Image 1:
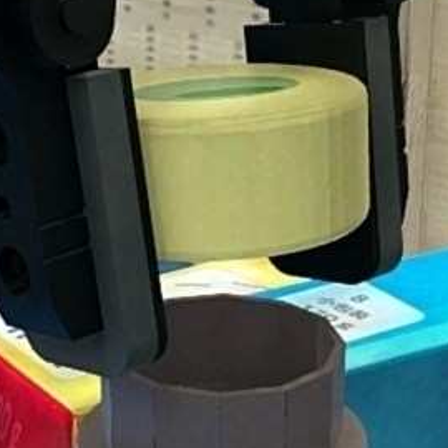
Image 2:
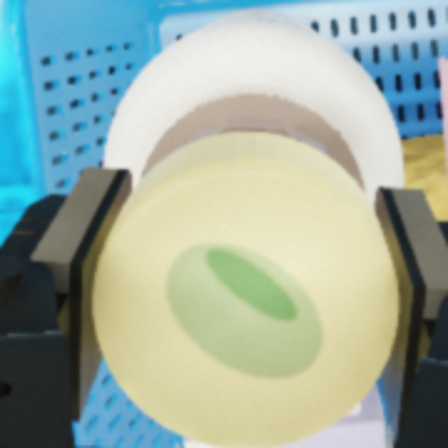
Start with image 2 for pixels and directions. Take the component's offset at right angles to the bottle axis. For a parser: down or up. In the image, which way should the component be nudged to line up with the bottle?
up
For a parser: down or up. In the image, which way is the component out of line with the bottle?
down
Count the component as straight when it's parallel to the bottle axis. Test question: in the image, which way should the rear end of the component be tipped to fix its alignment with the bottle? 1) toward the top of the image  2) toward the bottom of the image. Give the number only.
1
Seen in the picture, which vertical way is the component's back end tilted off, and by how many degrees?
Down, 5.0°
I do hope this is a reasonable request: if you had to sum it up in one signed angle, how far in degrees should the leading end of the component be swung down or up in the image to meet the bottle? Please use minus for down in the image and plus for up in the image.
-5.0°
